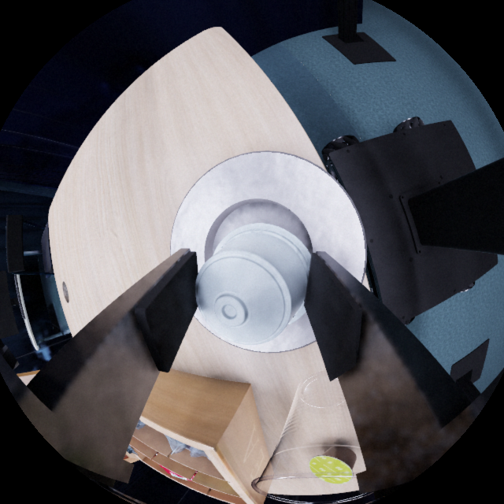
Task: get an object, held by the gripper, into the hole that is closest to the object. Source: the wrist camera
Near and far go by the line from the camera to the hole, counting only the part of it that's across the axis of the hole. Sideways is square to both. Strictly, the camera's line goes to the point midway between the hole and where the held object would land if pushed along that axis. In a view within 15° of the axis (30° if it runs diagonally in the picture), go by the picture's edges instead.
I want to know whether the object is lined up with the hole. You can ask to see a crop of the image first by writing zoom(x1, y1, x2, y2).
zoom(160, 160, 420, 420)
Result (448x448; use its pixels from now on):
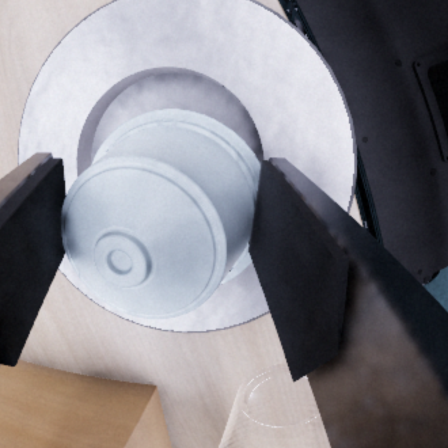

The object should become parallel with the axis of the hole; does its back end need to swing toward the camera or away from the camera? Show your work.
If it were straight, the object would be seen about 20° from end-on
It's seen about 24° from end-on
Its back end leans 24 - 20 = 4° away from the camera, so its leading end points toward the camera
Answer: Toward

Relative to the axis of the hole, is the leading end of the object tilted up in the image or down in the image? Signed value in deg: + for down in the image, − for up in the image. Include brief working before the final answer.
Leading end at [173, 205]
30 mm back along its center line: [131, 249]
If it were straight, that would be at [133, 237]
The difference has a component of 10.8 px down in the image
At about 4.92 px/mm, that's 10.8 / 4.92 = 2.2 mm
Its back end leans asin(2.2 / 30) = 4° that way, so its leading end points up in the image
Answer: -4

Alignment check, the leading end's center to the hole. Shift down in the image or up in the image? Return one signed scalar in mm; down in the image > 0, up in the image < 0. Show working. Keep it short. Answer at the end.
Leading end at [173, 205], hole at [162, 167]
Gap along the axis ≈ 4.8 mm
Pushed straight in, it lands at [178, 202]
Its miss has a component of 38.7 px down in the image
Scale that way ≈ 3.37 px/mm
Offset = 38.7 / 3.37 = 11.5 mm
Answer: -11.5
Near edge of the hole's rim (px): [251, 116]
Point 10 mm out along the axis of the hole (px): [151, 170]
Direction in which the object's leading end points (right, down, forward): [0.32, -0.17, 0.93]
